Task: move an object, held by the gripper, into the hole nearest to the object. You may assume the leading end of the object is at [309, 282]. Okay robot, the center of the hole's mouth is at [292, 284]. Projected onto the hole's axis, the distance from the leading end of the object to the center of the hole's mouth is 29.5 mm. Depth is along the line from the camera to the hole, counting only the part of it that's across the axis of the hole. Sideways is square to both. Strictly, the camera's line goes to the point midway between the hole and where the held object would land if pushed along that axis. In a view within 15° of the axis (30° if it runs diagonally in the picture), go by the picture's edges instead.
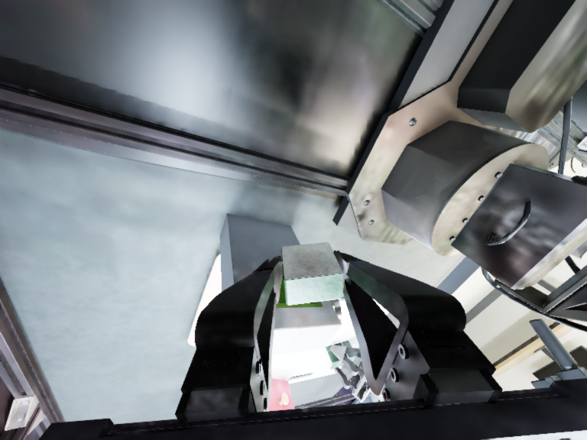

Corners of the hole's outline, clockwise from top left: [268, 267], [302, 270], [318, 303], [279, 303]
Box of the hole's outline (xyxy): [268, 267, 318, 303]
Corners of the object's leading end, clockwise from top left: [283, 269], [327, 264], [342, 299], [286, 306]
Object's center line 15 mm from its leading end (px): [309, 265]
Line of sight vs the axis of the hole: 50°
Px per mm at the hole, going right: 1.1
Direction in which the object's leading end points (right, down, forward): [0.06, 0.91, 0.41]
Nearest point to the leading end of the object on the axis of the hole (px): [306, 260]
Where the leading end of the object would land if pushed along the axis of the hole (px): [293, 308]
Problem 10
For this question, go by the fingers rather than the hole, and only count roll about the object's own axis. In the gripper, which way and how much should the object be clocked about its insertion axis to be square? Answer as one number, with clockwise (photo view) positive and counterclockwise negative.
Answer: 3°
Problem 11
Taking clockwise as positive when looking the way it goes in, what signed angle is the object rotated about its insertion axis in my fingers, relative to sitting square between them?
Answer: -3°
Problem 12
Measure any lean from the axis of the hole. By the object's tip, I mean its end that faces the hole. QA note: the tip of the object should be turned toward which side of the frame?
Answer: Left
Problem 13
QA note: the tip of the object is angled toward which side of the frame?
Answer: Right
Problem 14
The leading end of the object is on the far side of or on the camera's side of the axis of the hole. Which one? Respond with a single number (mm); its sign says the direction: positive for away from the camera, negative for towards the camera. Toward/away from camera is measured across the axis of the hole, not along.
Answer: -23.0
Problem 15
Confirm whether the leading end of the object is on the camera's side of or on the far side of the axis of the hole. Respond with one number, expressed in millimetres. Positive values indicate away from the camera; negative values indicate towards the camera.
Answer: -23.0
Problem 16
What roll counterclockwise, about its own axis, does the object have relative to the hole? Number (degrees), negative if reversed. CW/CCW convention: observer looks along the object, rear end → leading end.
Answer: -14
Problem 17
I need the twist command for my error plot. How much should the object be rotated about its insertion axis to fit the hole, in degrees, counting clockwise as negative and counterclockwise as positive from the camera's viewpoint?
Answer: 14°
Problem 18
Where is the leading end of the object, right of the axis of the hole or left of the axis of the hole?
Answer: Right
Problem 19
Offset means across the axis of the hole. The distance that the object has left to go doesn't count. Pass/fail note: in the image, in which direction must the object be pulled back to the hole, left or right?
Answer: Left
